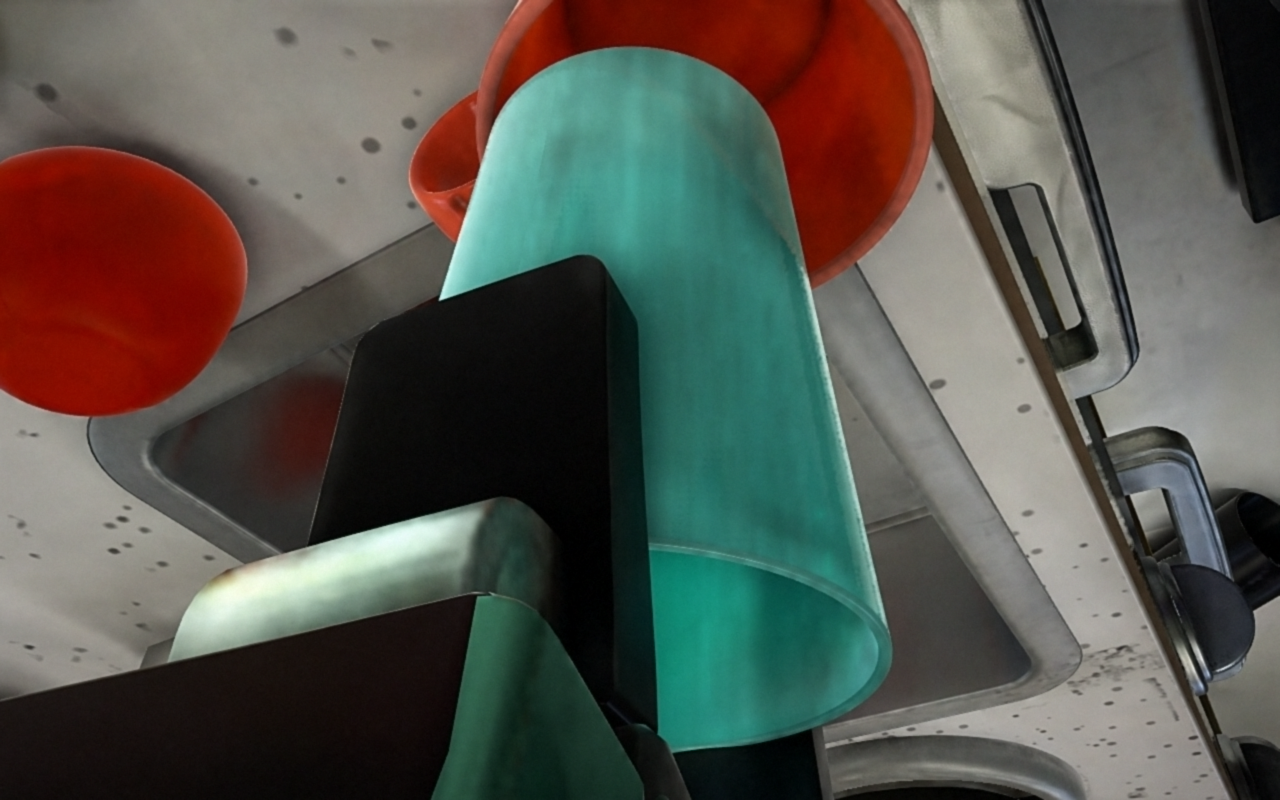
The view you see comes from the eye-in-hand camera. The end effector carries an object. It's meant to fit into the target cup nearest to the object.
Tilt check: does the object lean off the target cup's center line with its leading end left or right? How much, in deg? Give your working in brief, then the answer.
Leading end at (634, 169)
20 mm back along its center line: (629, 286)
If it were straight, that would be at (630, 273)
The difference has a component of 1.8 px left
At about 8.78 px/mm, that's 1.8 / 8.78 = 0.2 mm
Its back end leans asin(0.2 / 20) = 1° that way, so its leading end points right
=> right, 1°

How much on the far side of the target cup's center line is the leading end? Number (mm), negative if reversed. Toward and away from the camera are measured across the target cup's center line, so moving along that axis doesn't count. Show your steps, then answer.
Leading end at (634, 169), target cup at (702, 153)
Gap along the axis ≈ 3.8 mm
Pushed straight in, it lands at (634, 151)
Its miss has a component of 2.5 px to the near side
Scale that way ≈ 6.6 px/mm
Offset = 2.5 / 6.6 = 0.4 mm
=> -0.4

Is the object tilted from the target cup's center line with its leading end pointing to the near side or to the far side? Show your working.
Leading end at (634, 169)
20 mm back along its center line: (629, 286)
If it were straight, that would be at (630, 273)
The difference has a component of 13.9 px to the far side
At about 6.65 px/mm, that's 13.9 / 6.65 = 2.1 mm
Its back end leans asin(2.1 / 20) = 6° that way, so its leading end points to the near side
=> near side

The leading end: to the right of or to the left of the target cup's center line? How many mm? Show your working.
Leading end at (634, 169), target cup at (702, 153)
Gap along the axis ≈ 3.8 mm
Pushed straight in, it lands at (634, 151)
Its miss has a component of 67.9 px left
Scale that way ≈ 7.77 px/mm
Offset = 67.9 / 7.77 = 8.7 mm
=> left, 8.7 mm
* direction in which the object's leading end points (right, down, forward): [0.02, -0.81, 0.59]
